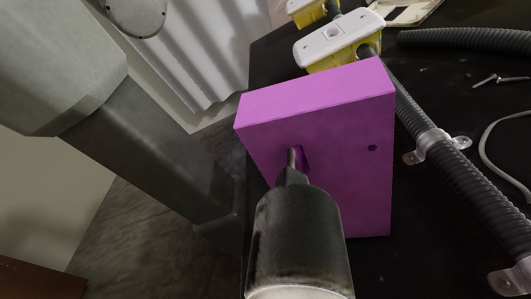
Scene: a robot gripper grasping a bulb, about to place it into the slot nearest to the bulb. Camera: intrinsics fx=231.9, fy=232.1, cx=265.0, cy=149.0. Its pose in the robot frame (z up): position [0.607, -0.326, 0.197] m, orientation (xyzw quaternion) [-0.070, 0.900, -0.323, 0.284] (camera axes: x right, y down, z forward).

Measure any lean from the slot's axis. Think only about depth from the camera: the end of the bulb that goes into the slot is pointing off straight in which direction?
Away from the camera
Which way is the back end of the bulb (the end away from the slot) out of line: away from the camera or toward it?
Toward it
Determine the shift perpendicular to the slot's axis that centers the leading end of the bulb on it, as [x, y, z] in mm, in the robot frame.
[-2.9, -0.8, -0.7]
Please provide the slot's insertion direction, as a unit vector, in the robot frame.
[0.27, -0.96, 0.00]
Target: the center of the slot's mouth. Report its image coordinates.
(301, 159)
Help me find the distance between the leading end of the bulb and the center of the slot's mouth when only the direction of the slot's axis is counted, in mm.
2.0 mm
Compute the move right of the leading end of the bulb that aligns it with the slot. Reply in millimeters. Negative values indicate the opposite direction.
3.0
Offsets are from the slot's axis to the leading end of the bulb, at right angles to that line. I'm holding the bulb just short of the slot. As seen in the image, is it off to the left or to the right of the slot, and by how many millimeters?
To the left, 3.0 mm
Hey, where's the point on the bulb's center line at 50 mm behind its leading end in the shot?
(298, 262)
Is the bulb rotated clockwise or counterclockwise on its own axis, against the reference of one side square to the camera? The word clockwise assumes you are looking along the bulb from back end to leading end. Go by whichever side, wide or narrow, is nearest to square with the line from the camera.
counterclockwise
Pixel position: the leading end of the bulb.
(295, 163)
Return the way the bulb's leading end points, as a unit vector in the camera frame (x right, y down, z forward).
[0.08, -0.63, 0.77]
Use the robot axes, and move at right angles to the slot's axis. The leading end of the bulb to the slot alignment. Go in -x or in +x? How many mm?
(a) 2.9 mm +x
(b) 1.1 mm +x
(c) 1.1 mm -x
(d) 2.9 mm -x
d
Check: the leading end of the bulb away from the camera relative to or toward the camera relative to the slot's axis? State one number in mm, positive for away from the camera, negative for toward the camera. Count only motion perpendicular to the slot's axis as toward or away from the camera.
0.4
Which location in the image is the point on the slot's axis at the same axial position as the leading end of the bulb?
(301, 162)
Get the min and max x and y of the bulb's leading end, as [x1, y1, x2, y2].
[287, 146, 303, 178]
